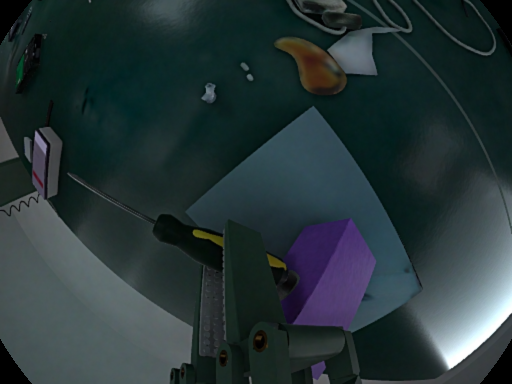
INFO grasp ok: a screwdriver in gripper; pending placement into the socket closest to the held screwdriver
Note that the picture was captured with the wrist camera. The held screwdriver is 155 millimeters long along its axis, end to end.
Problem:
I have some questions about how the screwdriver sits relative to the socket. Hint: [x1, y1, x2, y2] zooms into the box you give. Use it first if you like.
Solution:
[170, 130, 380, 340]
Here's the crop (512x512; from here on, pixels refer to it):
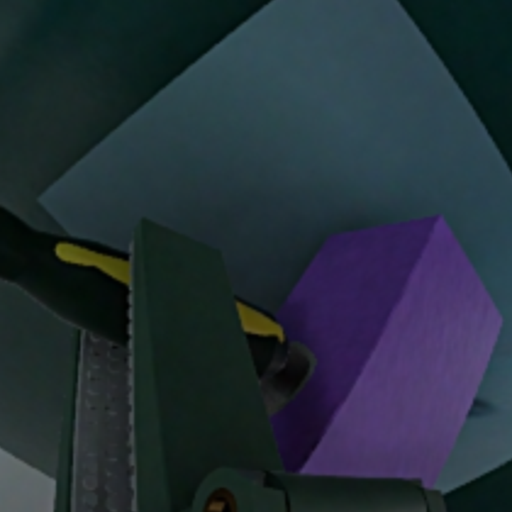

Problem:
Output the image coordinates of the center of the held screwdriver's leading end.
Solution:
(277, 354)

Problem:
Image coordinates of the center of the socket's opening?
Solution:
(270, 380)

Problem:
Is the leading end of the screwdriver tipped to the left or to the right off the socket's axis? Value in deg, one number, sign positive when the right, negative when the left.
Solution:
21.9

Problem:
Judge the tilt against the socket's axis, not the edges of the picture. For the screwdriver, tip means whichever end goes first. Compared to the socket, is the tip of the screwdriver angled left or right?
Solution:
Right.

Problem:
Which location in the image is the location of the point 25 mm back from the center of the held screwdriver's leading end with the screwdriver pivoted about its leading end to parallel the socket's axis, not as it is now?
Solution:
(224, 298)

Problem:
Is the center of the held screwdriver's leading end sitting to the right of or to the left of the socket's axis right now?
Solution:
Right

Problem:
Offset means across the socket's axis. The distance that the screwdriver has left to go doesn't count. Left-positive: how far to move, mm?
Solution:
7 mm

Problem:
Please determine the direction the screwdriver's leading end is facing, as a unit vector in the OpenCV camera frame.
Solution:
[0.81, 0.46, 0.36]

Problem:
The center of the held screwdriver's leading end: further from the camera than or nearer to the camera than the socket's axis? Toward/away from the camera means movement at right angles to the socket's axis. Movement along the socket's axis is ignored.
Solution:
Nearer

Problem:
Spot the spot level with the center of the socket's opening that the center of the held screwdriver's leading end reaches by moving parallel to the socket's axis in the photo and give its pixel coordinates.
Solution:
(291, 369)

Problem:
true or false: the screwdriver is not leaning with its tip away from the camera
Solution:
false

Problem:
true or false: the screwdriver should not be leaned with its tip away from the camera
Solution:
true

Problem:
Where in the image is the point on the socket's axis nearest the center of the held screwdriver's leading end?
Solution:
(255, 365)

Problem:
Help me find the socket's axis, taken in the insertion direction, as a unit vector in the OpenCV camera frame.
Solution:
[0.63, 0.76, 0.16]
